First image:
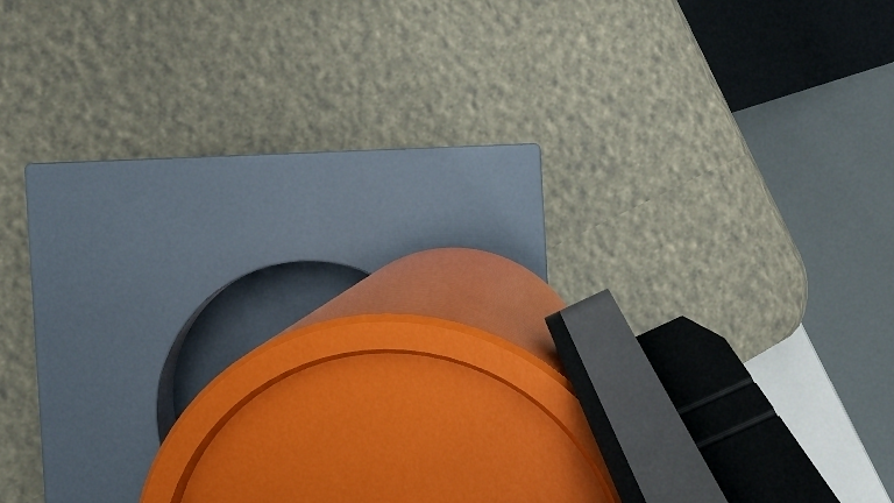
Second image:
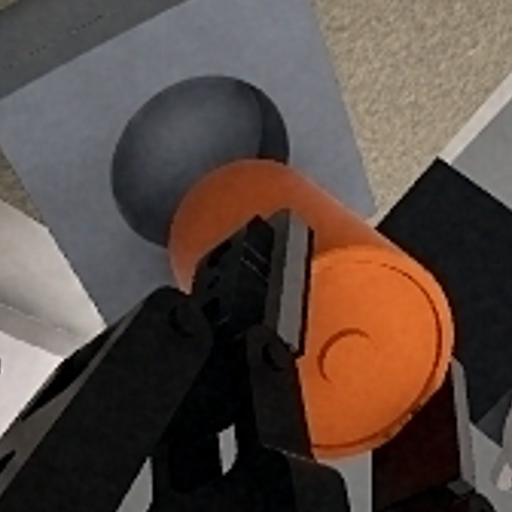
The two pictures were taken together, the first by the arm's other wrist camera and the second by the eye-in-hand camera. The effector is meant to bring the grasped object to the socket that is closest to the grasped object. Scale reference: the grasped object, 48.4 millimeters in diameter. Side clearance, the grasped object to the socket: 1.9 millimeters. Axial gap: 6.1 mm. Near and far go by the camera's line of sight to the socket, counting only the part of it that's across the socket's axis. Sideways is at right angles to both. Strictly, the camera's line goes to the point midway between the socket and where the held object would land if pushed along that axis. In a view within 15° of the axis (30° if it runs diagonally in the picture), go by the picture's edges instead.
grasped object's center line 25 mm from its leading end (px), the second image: [274, 269]
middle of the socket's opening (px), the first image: [308, 406]
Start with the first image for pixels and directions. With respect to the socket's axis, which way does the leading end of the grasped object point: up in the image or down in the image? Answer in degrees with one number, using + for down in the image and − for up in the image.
-4
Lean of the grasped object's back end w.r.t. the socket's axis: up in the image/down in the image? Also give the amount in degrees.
4° down
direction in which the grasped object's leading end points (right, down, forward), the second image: [-0.28, -0.36, 0.89]
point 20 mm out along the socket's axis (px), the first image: [309, 428]
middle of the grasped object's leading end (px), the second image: [250, 240]
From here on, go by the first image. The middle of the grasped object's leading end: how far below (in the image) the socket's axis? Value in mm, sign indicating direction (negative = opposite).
-4.6
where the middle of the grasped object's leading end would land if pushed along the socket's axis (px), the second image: [242, 230]
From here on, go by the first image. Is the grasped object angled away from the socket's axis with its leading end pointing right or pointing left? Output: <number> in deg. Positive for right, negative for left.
+14
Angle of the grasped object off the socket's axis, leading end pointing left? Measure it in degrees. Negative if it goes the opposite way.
-14
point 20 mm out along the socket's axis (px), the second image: [229, 196]
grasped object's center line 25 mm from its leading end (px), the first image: [442, 419]
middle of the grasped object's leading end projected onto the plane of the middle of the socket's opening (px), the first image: [448, 378]
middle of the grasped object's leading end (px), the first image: [454, 383]
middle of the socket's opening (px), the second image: [203, 166]
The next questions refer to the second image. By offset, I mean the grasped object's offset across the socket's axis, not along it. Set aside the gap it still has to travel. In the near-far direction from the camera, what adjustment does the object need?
Move it nearer the camera.
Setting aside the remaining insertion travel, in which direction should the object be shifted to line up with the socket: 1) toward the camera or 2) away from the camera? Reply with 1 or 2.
1
